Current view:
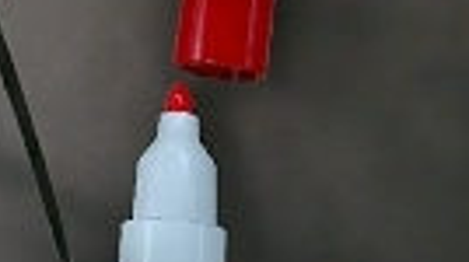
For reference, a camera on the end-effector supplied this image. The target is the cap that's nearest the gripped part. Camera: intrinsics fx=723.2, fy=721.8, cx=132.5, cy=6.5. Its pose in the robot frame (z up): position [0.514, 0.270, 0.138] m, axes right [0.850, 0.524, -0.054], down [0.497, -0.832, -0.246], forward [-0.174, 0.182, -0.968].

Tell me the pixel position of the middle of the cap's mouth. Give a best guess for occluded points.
(218, 72)
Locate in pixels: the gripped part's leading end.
(180, 84)
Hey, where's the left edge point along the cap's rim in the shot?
(180, 67)
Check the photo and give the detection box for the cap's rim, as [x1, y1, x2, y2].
[181, 64, 257, 80]
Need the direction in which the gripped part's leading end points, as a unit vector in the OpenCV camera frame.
[0.07, -0.91, 0.42]
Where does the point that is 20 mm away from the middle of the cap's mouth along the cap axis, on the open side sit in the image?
(204, 185)
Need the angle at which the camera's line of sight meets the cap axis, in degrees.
81°
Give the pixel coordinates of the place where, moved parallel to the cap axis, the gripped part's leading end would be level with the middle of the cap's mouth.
(183, 64)
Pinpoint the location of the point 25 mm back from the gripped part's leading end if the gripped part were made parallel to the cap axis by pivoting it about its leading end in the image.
(160, 232)
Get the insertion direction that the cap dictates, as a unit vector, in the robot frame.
[-0.39, 0.92, 0.00]
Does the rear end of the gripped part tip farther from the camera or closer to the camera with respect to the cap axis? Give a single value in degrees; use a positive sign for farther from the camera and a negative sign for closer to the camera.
-11
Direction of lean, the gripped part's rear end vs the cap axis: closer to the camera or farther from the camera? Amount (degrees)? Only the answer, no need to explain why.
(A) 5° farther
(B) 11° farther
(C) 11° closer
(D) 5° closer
C
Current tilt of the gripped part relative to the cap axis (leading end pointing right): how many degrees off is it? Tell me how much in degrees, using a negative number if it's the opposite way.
-5
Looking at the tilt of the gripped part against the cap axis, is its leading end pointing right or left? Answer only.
left
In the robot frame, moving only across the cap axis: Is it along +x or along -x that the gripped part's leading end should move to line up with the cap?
+x
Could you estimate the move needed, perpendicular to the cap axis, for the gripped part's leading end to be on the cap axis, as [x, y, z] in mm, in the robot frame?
[6.0, 2.5, -3.4]
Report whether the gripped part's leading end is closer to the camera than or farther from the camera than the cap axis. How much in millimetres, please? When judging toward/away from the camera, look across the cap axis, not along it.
Unclear from this view: somewhere between 16 mm closer and 1 mm farther. I'd look again from closer, or from another side.
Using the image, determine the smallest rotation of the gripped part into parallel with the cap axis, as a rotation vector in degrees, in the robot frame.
[10, 4, -5]
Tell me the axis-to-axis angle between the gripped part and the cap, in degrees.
12°
